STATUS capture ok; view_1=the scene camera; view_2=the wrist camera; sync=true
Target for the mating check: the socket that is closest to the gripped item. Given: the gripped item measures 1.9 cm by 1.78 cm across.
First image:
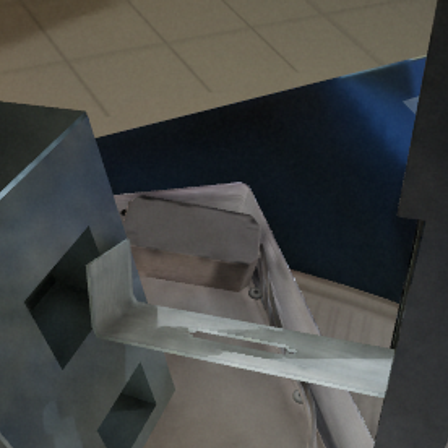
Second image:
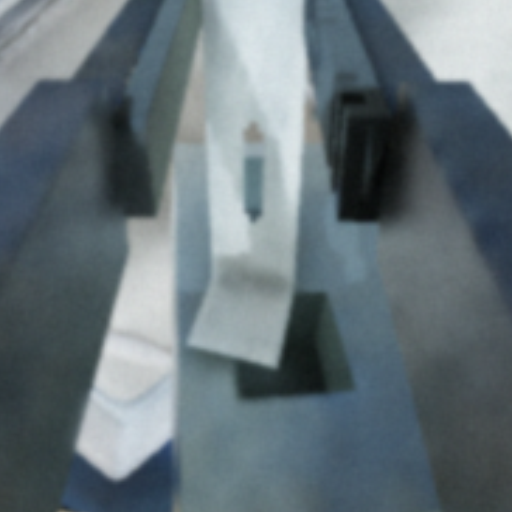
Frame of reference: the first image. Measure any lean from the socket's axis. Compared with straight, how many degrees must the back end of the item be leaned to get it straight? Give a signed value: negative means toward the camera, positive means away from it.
-4°
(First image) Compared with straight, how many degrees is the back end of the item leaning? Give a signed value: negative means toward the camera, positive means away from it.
+4°
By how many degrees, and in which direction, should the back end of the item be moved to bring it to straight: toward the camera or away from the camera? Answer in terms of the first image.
4°, toward the camera
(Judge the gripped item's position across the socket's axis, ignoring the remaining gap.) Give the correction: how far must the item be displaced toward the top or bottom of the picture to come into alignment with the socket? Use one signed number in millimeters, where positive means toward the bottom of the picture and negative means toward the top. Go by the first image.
+4.9 mm
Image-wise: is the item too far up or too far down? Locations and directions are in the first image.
Too far up
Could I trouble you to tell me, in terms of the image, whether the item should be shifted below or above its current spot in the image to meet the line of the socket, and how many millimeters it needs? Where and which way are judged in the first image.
Below, 4.9 mm
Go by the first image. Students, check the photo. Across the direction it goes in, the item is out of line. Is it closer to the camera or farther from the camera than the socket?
Farther
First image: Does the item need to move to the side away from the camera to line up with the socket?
No
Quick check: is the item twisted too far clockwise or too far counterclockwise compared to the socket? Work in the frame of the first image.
clockwise
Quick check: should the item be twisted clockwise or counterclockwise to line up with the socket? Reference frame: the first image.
counterclockwise
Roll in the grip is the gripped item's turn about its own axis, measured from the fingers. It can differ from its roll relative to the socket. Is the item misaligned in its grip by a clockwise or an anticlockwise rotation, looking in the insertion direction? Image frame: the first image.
Clockwise
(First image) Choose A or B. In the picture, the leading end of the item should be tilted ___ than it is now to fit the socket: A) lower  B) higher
B
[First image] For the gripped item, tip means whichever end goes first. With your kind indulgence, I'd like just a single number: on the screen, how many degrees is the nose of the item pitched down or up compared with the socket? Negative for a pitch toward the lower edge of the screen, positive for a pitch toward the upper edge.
-3°
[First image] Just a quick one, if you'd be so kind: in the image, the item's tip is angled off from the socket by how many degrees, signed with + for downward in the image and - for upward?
+3°
